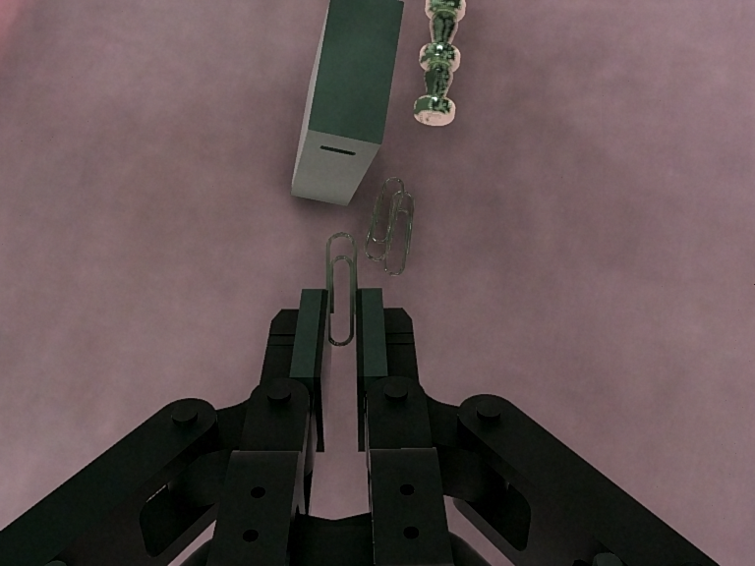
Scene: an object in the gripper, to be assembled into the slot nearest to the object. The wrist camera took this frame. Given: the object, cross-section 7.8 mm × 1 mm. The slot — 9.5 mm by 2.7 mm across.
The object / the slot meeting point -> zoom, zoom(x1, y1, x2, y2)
zoom(150, 80, 480, 410)
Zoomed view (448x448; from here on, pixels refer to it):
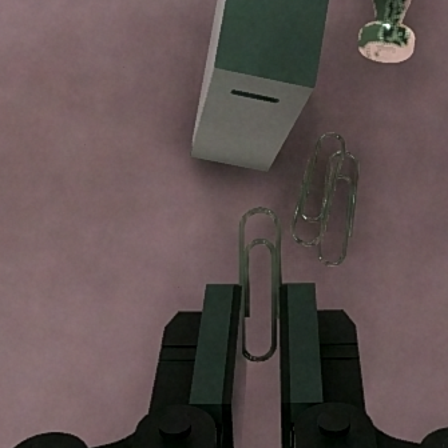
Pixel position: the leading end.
(259, 207)
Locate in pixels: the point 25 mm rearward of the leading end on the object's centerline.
(260, 343)
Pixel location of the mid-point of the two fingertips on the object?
(261, 346)
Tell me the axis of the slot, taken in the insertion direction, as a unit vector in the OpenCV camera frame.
[0.15, -0.97, 0.19]
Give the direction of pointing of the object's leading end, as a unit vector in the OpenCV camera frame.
[-0.01, -0.99, 0.13]
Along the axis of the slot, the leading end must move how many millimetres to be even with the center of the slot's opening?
22.6 mm
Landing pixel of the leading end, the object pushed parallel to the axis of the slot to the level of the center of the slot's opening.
(278, 91)
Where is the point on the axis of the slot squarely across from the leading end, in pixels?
(236, 209)
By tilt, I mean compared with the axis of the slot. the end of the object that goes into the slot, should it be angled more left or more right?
right
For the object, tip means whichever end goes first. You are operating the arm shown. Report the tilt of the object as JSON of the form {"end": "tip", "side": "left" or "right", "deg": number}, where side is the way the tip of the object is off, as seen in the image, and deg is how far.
{"end": "tip", "side": "left", "deg": 9}
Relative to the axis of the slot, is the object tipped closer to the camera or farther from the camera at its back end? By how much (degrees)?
Farther, 3°
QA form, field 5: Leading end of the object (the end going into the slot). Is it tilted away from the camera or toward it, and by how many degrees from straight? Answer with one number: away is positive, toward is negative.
-3°
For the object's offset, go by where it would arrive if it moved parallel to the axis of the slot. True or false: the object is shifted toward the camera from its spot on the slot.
True
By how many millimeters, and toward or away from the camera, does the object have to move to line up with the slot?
4.8 mm away from the camera.
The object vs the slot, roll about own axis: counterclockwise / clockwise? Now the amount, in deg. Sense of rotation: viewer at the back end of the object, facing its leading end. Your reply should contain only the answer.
Counterclockwise, 15°
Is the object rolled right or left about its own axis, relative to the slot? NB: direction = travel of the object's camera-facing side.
Left
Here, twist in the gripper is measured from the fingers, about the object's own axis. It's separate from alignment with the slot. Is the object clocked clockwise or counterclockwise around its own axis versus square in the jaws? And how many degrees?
Counterclockwise, 5°
